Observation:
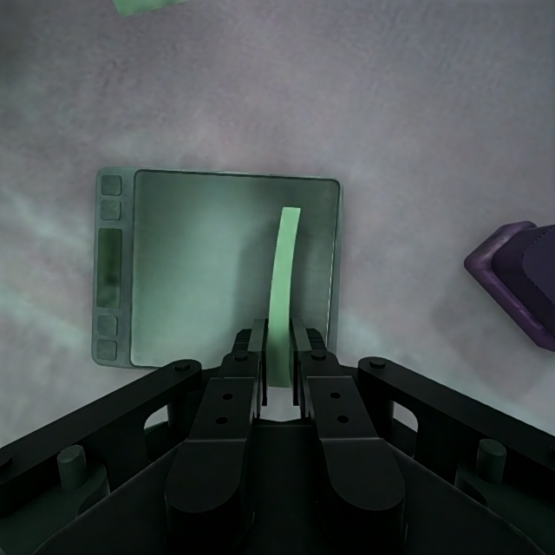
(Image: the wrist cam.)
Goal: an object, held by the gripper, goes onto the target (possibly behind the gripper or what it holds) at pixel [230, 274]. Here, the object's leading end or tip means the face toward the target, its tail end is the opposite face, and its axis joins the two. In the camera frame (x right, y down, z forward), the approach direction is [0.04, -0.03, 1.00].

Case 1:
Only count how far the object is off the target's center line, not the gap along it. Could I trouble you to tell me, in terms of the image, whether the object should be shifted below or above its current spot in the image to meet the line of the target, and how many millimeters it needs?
Above, 8.7 mm

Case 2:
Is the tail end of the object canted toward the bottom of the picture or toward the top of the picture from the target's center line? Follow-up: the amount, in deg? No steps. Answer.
4 degrees down

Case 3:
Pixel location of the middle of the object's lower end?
(281, 293)

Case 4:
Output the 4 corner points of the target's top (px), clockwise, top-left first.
(133, 167), (341, 178), (328, 382), (123, 367)

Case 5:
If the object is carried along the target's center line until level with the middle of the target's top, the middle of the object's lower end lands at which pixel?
(282, 292)

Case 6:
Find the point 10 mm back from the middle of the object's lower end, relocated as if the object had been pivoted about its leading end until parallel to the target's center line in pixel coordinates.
(281, 295)

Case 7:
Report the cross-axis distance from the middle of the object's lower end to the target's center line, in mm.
26.9
